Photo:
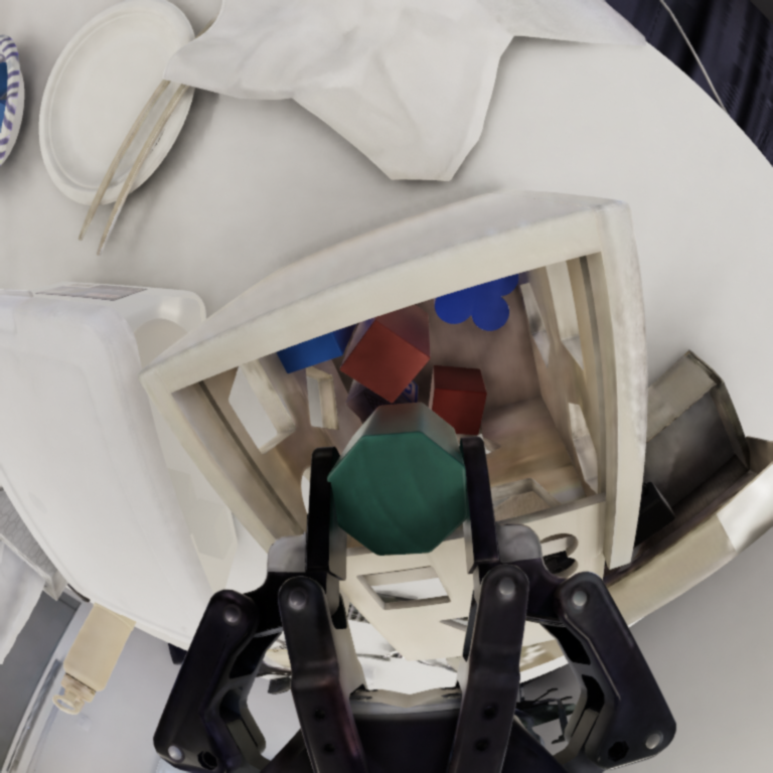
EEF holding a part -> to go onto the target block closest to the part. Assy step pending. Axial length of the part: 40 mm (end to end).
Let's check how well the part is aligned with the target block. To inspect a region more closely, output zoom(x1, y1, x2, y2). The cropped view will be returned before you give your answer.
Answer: zoom(250, 190, 620, 560)
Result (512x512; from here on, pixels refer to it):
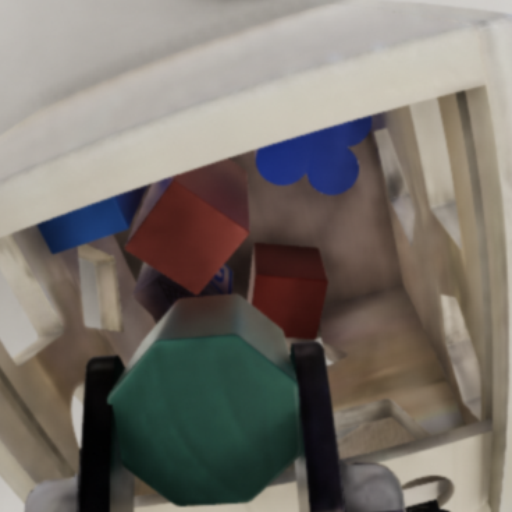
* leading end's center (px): (214, 364)
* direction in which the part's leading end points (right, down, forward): [0.10, -0.16, 0.98]
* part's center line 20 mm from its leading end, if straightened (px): (210, 417)
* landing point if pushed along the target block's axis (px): (220, 289)
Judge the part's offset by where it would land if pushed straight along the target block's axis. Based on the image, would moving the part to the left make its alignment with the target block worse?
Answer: No
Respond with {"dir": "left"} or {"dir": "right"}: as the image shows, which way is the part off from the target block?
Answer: {"dir": "right"}
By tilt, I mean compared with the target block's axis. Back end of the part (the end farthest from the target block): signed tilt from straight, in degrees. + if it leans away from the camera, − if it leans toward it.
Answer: -20°
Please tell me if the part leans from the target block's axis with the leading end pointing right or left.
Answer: right
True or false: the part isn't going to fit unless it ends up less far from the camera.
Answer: True
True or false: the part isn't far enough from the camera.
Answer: False
